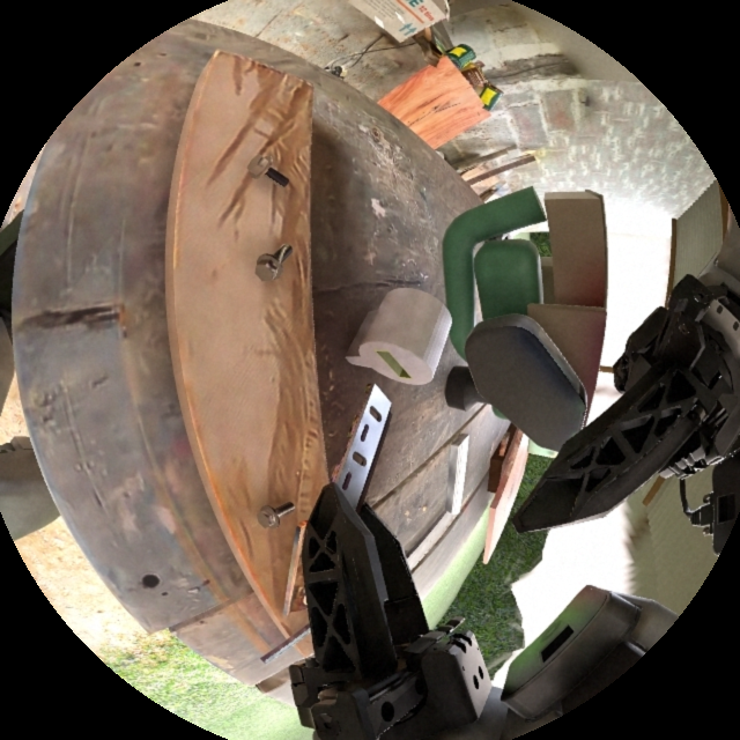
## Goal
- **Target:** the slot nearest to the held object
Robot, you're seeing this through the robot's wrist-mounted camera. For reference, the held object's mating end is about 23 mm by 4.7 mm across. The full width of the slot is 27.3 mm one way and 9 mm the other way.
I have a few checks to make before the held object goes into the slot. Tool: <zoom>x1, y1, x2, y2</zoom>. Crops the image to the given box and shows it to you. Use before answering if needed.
<zoom>260, 320, 480, 540</zoom>
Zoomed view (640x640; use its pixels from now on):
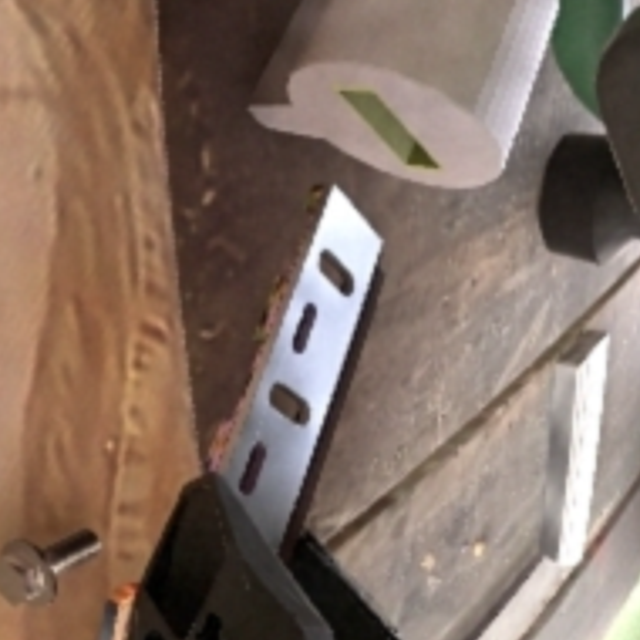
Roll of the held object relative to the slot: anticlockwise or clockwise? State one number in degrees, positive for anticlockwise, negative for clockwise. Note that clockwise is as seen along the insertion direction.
0.5
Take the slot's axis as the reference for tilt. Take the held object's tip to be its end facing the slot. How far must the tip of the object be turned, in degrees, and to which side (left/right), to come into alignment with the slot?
4.2 degrees, right
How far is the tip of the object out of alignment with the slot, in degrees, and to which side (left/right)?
4.2 degrees, left
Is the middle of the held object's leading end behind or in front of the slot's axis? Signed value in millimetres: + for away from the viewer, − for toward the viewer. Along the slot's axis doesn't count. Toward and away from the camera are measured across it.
0
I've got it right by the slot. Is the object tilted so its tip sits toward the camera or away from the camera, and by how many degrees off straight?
Tip away from the camera, 12.2°
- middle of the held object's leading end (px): (354, 220)
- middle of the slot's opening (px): (392, 131)
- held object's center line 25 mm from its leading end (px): (312, 340)
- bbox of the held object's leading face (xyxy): [313, 183, 382, 252]
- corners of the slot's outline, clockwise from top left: (337, 90), (375, 92), (441, 168), (405, 164)
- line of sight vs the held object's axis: 61.5°
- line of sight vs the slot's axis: 66.8°
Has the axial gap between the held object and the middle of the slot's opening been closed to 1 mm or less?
no
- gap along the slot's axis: 20 mm
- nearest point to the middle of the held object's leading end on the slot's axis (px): (353, 220)
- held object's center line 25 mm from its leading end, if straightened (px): (299, 342)
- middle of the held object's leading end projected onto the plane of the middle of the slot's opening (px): (393, 131)
